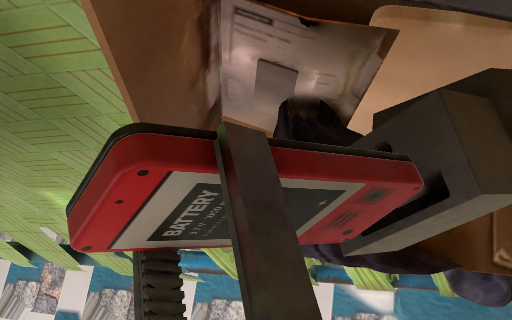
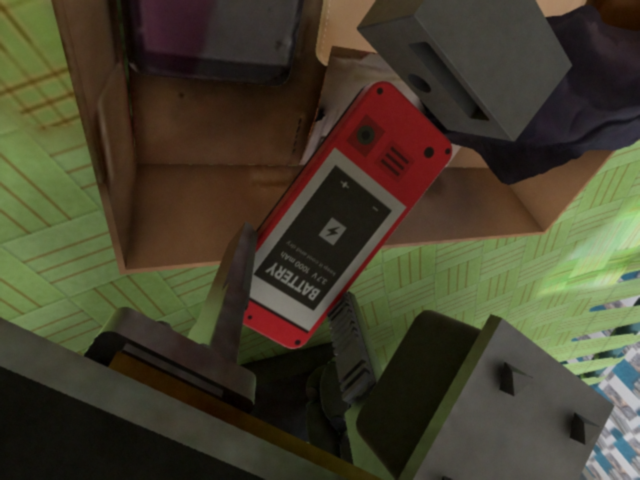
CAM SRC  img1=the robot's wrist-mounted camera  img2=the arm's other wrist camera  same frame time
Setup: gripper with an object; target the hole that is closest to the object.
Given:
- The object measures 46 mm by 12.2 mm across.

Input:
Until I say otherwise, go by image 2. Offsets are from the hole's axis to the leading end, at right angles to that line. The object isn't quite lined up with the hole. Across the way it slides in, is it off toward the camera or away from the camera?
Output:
toward
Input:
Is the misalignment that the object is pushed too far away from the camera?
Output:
No
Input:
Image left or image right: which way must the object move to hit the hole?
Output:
Image right
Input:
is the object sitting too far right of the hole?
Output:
no
